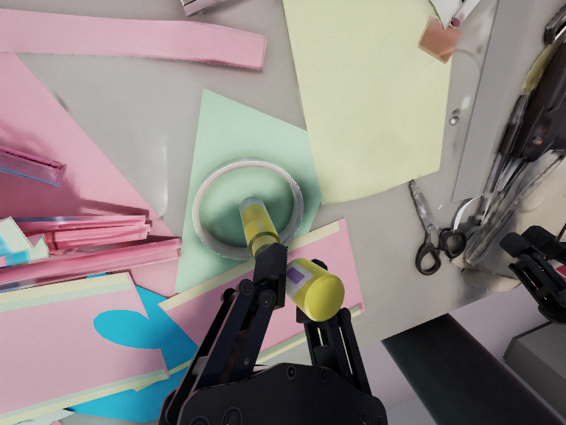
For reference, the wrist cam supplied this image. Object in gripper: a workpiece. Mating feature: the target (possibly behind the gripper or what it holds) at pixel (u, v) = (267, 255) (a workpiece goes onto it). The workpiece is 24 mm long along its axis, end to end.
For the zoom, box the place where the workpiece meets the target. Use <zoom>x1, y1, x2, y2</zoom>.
<zoom>230, 200, 390, 360</zoom>
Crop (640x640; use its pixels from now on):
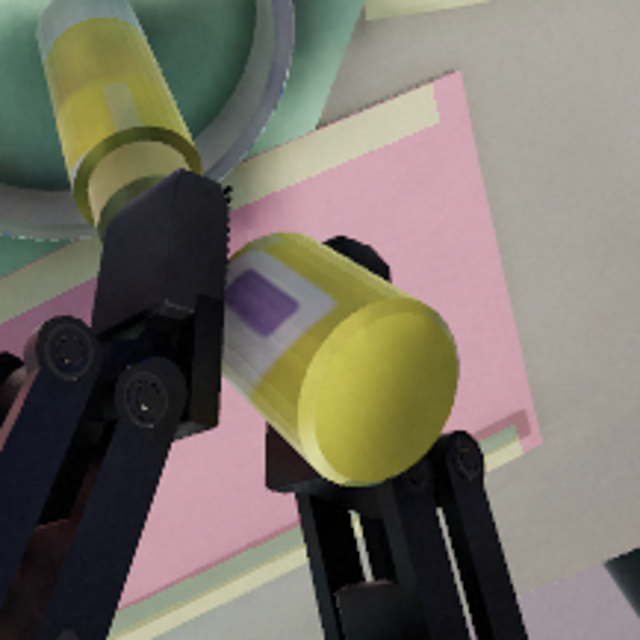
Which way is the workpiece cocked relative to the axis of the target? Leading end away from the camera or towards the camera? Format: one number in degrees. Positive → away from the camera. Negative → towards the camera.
14
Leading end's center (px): [274, 310]
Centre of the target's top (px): [151, 220]
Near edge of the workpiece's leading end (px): [243, 245]
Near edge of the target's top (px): [134, 179]
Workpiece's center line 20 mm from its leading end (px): [366, 380]
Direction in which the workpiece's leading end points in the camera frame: [-0.44, -0.14, 0.89]
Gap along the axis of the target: 25.5 mm
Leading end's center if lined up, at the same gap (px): [193, 343]
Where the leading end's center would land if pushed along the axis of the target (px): [220, 193]
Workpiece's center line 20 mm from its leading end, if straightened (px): [332, 436]
